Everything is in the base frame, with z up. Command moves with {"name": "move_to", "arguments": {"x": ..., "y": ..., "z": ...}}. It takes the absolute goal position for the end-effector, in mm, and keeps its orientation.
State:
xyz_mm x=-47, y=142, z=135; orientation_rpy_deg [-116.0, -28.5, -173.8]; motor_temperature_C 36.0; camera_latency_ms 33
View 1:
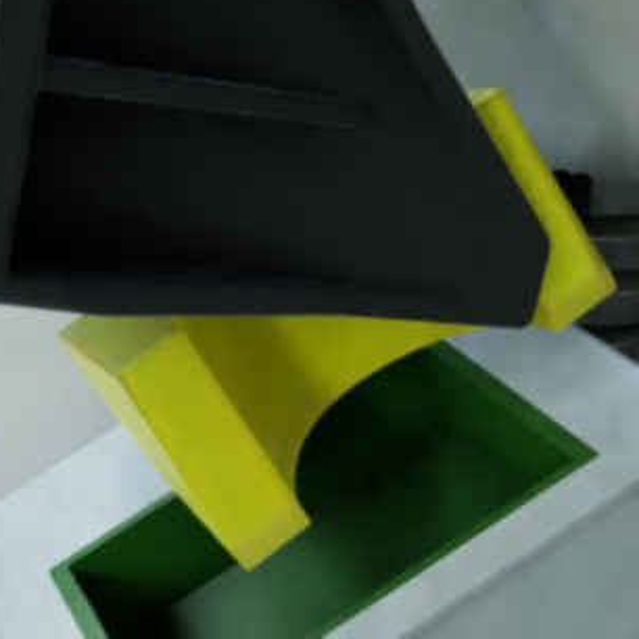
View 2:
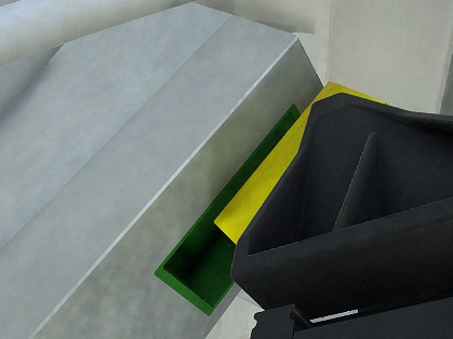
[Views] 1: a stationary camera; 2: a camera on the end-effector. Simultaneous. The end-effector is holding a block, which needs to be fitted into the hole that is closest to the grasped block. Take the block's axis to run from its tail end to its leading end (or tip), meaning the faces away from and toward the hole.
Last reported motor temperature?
36.0 C

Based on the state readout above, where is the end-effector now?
x=-47, y=142, z=135

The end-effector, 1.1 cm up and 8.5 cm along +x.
{"name": "move_to", "arguments": {"x": 38, "y": 142, "z": 146}}
